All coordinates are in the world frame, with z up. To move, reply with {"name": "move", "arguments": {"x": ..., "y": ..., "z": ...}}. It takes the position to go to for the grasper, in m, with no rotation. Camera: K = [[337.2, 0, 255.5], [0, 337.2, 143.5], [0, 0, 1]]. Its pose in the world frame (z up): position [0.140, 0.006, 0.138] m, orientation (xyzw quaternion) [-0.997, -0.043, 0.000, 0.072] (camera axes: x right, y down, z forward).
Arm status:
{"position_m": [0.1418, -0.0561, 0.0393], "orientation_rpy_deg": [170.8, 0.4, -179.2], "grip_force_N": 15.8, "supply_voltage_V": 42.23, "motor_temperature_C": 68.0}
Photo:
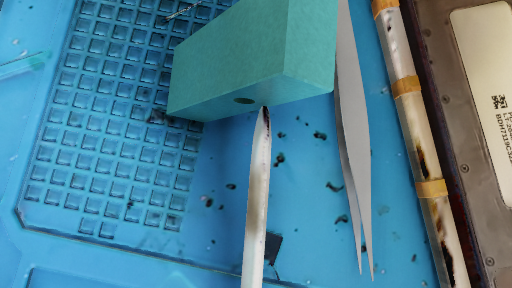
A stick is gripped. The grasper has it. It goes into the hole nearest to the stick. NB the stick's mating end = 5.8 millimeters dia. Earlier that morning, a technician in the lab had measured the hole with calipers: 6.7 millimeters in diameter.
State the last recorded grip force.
15.8 N
